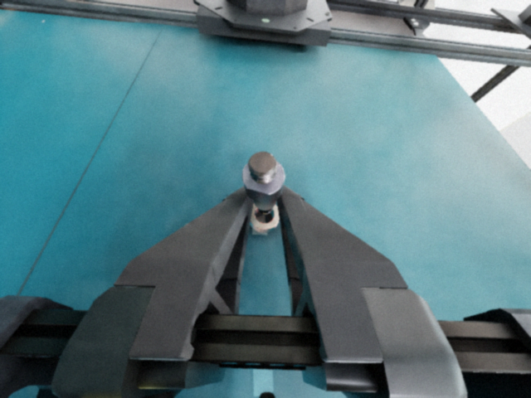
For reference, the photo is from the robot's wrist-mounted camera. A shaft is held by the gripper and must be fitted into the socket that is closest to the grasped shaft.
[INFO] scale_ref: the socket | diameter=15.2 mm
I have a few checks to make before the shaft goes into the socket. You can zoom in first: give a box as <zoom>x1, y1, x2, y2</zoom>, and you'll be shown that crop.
<zoom>220, 150, 320, 250</zoom>
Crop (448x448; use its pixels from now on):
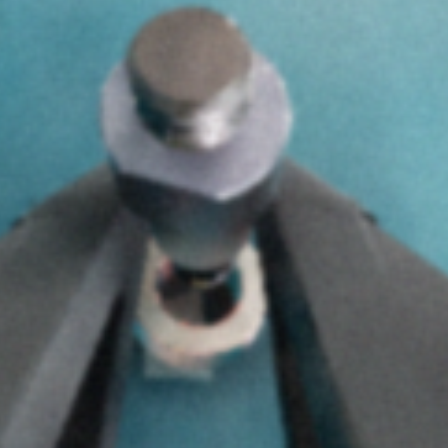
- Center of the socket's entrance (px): [199, 285]
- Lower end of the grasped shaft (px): [204, 256]
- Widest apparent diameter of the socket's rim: 87 px
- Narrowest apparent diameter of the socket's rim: 80 px
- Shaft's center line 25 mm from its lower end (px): [201, 208]
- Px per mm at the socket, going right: 5.7
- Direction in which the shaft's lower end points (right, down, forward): [0.02, 0.31, 0.95]
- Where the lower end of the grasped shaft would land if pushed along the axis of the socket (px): [200, 272]

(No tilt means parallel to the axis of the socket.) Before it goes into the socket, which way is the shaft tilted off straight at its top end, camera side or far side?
Camera side

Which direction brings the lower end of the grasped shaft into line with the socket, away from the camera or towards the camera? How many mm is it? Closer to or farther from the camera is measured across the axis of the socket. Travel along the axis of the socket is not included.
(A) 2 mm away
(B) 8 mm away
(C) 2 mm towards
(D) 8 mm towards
C

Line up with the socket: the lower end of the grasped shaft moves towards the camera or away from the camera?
Towards
